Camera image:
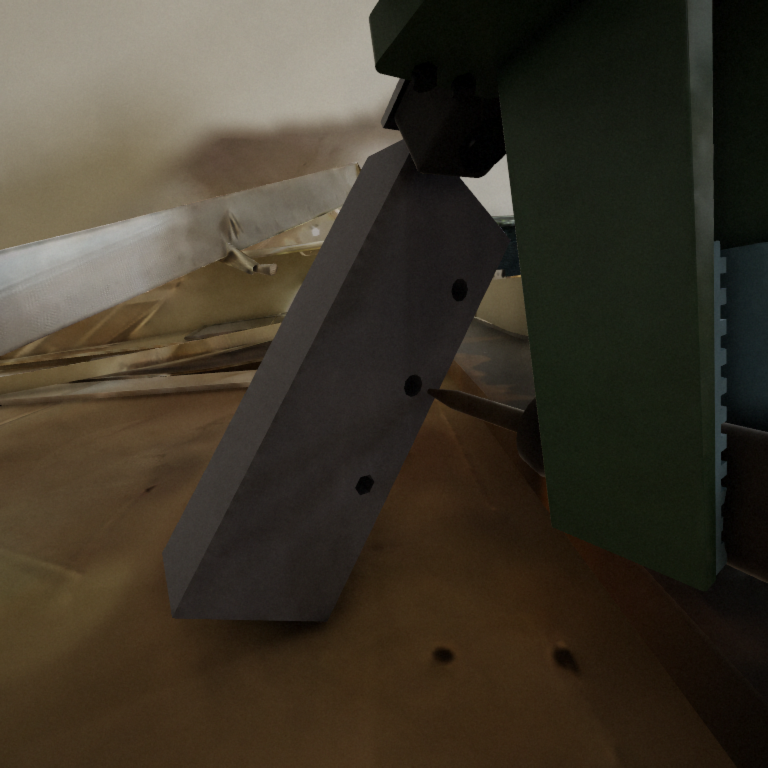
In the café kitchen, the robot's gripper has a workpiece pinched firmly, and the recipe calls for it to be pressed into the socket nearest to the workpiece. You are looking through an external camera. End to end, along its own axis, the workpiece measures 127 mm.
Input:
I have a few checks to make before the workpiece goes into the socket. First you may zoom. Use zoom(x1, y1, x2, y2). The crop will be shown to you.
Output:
zoom(370, 310, 490, 430)
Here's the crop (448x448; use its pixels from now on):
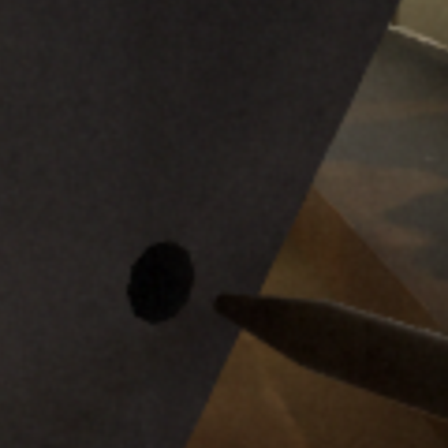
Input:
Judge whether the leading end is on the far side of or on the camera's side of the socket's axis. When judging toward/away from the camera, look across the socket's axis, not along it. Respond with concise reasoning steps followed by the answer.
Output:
Leading end at (222, 303), socket at (161, 282)
Gap along the axis ≈ 1.2 mm
Pushed straight in, it lands at (213, 300)
Its miss has a component of 55.0 px away from the camera
Scale that way ≈ 8.61 px/mm
Offset = 55.0 / 8.61 = 6.4 mm
=> Far side
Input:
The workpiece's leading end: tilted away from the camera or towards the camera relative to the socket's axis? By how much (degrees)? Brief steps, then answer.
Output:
If it were straight, the workpiece would be seen about 44° from end-on
It's seen about 43° from end-on
Its rear end leans 44 - 43 = 1° towards the camera, so its leading end points away from the camera
=> Away, 1°
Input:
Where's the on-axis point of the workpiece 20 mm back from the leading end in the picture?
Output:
(394, 362)
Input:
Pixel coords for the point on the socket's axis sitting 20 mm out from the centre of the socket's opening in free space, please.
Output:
(330, 342)
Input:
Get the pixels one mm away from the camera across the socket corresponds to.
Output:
8.9
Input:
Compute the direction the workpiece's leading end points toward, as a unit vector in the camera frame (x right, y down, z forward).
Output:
[-0.55, -0.21, 0.81]
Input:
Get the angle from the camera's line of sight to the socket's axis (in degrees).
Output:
41°
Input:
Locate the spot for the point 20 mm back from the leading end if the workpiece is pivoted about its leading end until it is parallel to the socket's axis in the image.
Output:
(395, 364)
